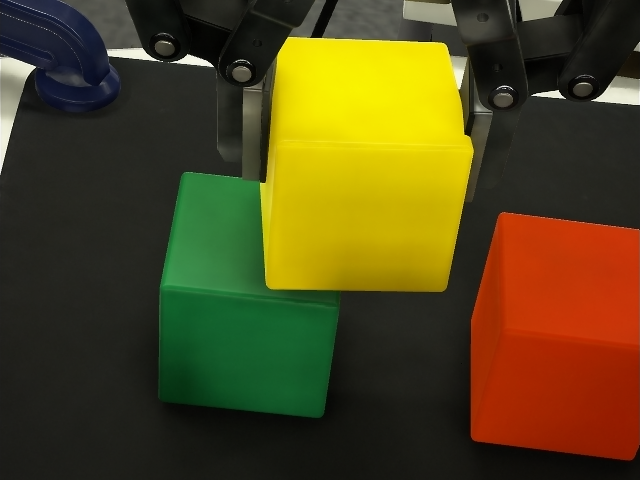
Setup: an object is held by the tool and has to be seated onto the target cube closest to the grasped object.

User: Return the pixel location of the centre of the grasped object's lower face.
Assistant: [349, 233]
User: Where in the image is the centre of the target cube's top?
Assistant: [257, 235]
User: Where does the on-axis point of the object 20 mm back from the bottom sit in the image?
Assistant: [356, 178]
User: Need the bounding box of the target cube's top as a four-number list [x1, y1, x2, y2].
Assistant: [158, 168, 347, 307]
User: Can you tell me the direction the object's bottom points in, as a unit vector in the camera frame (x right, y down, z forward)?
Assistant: [-0.08, 0.75, 0.66]
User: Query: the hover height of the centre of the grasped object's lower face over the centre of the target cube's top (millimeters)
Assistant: 4.4
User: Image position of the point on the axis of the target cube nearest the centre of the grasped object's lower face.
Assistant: [258, 223]
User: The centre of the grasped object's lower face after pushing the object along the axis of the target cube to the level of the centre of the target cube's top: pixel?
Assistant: [347, 244]
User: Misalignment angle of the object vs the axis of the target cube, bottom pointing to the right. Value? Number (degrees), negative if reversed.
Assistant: 1
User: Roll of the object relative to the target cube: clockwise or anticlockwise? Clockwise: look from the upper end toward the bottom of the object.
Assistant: Anticlockwise
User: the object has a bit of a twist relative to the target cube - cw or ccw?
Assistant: ccw
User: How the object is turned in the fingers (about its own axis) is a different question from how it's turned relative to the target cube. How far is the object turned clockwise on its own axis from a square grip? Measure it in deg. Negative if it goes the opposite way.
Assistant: -7
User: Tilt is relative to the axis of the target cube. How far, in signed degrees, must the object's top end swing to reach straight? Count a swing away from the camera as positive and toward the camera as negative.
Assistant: -3°
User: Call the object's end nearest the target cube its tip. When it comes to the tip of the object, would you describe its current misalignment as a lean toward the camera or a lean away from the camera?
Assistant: Toward
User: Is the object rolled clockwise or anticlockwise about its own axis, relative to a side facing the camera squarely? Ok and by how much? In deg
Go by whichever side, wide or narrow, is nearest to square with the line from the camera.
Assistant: 10 degrees anticlockwise
